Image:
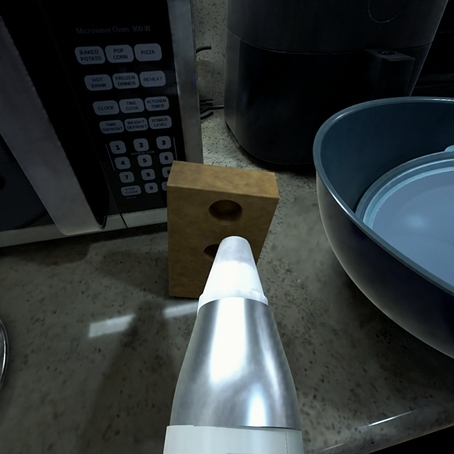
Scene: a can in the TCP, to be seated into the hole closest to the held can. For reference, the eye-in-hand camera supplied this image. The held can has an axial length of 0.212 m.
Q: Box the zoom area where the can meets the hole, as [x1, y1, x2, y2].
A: [90, 130, 360, 400]
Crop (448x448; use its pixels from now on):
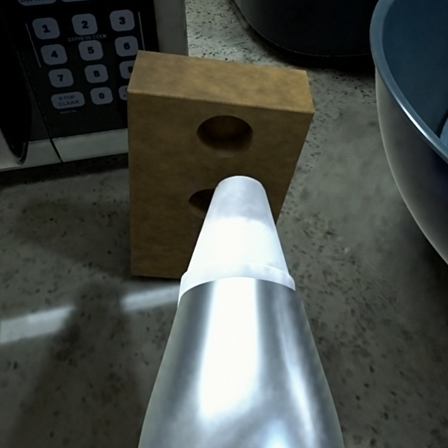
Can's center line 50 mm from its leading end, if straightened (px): [242, 312]
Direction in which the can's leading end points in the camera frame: [0.03, -0.78, 0.63]

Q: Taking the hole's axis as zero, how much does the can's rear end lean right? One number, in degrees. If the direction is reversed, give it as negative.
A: -1

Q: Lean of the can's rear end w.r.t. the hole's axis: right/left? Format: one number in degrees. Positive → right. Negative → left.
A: -1
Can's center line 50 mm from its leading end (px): [238, 321]
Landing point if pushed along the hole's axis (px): [239, 143]
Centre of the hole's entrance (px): [225, 137]

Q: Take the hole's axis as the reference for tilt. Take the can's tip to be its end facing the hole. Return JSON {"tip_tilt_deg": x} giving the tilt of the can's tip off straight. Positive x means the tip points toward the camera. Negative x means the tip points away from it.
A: {"tip_tilt_deg": 7}

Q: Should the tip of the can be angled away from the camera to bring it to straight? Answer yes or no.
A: yes

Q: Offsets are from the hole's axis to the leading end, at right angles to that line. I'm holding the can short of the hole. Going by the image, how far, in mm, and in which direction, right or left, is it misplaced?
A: 5.8 mm, right
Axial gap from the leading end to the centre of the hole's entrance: 23.3 mm
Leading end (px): [240, 186]

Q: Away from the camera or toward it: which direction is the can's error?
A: Away from the camera.
